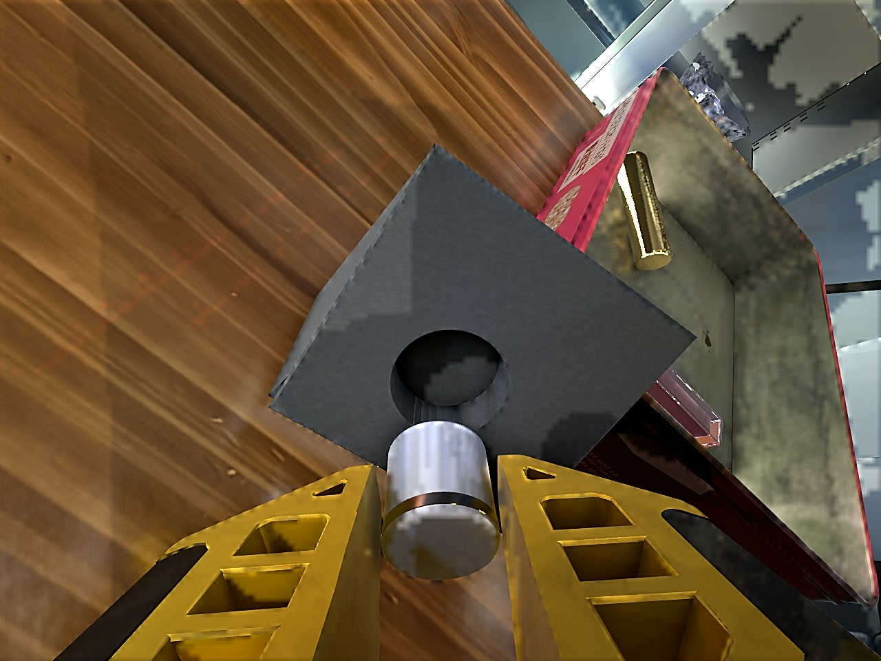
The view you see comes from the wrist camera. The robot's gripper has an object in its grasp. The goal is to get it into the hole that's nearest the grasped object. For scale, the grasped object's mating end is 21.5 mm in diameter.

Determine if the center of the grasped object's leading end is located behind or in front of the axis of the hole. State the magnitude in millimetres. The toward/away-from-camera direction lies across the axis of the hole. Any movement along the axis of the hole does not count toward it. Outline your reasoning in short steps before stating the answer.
Leading end at (437, 455), hole at (449, 385)
Gap along the axis ≈ 2.7 mm
Pushed straight in, it lands at (437, 447)
Its miss has a component of 62.1 px away from the viewer
Scale that way ≈ 3.92 px/mm
Offset = 62.1 / 3.92 = 15.8 mm
=> 15.8 mm behind
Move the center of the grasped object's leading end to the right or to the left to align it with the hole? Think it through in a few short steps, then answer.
Leading end at (437, 455), hole at (449, 385)
Gap along the axis ≈ 2.7 mm
Pushed straight in, it lands at (437, 447)
Its miss has a component of 14.8 px to the left
Scale that way ≈ 4.51 px/mm
Offset = 14.8 / 4.51 = 3.3 mm
=> Right
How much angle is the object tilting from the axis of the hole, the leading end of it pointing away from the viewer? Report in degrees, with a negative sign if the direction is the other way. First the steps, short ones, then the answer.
If it were straight, the object would be seen about 36° from end-on
It's seen about 48° from end-on
Its back end leans 48 - 36 = 12° away from the viewer, so its leading end points toward the viewer
=> -12
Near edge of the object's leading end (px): (435, 419)
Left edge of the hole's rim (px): (390, 387)
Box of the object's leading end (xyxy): [388, 419, 485, 486]
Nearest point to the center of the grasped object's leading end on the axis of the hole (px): (449, 391)
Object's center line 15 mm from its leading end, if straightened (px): (437, 502)
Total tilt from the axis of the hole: 12°
